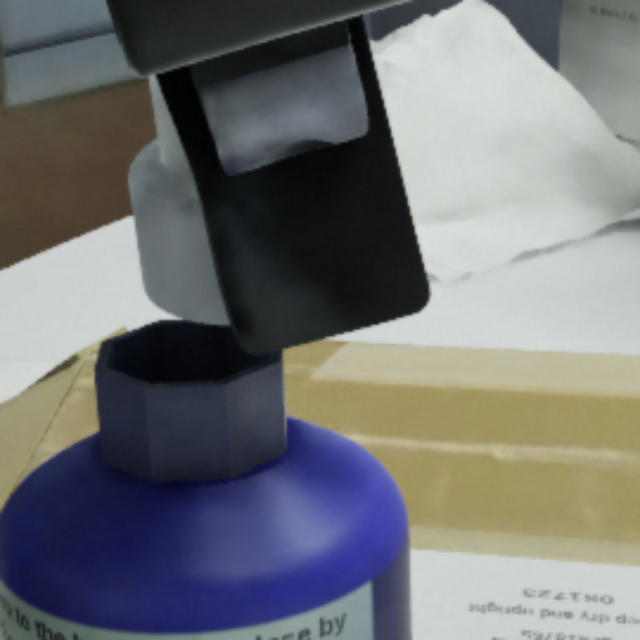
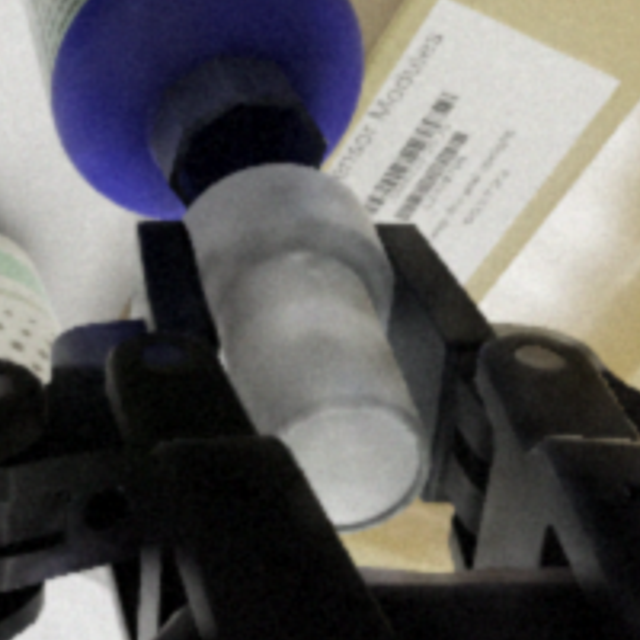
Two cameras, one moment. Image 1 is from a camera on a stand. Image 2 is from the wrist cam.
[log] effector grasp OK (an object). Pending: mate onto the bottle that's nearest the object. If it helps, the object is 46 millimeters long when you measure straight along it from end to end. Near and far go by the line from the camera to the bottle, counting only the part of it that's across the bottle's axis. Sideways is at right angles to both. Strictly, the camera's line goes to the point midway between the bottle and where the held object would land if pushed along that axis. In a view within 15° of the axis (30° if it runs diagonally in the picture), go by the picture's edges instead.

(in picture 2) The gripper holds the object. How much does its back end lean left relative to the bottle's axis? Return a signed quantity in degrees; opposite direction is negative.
4
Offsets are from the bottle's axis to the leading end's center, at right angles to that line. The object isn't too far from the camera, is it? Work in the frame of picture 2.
Yes, it is.
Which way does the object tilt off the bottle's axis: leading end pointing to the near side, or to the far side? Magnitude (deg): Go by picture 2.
9 degrees to the far side
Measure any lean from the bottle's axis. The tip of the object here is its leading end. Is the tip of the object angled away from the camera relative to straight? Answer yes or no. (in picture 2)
yes
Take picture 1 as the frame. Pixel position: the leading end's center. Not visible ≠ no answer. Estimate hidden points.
(263,267)
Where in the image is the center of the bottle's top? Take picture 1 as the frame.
(189,350)
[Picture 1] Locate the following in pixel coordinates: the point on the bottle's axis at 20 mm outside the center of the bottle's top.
(178,189)
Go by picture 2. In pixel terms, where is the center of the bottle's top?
(248,164)
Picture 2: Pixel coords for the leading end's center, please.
(271,254)
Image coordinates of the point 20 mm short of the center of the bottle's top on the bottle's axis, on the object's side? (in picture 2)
(291,246)
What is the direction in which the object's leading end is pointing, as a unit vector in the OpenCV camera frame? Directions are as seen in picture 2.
[-0.02, -0.46, 0.89]
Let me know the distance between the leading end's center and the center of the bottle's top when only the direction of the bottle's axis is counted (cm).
0.87
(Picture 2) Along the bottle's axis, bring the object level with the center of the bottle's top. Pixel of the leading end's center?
(254,219)
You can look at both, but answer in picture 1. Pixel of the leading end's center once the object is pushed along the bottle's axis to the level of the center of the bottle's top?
(267,336)
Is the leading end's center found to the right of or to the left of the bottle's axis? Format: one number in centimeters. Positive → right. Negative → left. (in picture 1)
0.94
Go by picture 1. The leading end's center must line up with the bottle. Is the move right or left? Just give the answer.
left
